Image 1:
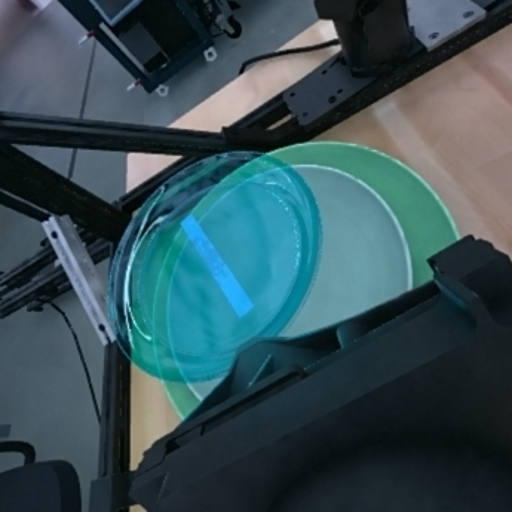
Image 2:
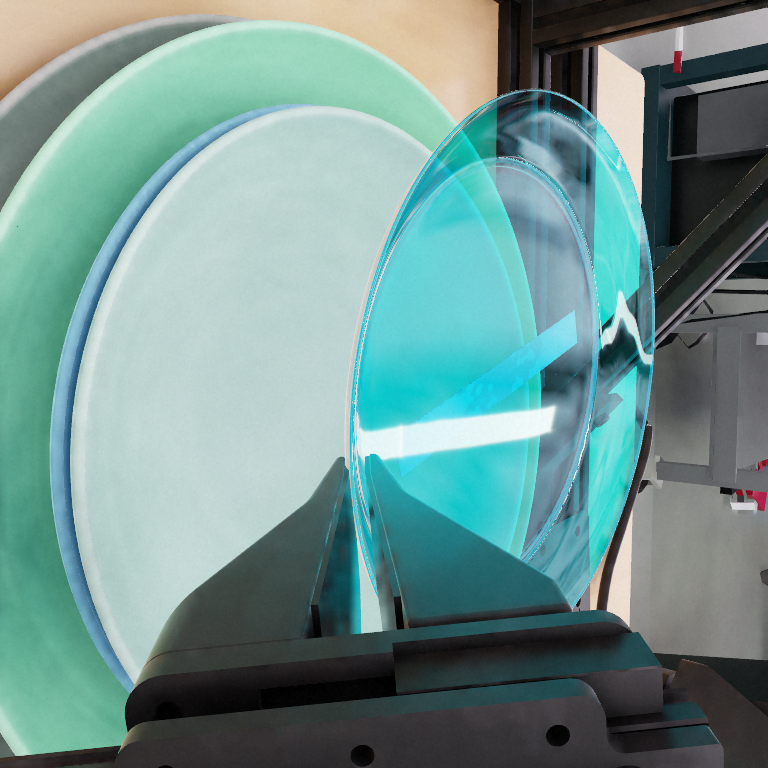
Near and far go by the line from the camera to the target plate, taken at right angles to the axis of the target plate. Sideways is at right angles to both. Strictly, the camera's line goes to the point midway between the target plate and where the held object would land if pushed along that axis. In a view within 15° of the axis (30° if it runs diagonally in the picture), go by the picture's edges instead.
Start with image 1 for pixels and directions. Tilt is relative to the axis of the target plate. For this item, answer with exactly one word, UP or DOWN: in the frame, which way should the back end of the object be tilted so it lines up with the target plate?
DOWN
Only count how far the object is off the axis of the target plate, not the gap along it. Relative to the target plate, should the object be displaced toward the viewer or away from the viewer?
Toward the viewer
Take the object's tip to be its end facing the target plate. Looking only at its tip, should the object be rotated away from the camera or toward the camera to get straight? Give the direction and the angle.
Toward the camera, 3°
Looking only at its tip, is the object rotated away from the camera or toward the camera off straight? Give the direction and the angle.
Away from the camera, 3°
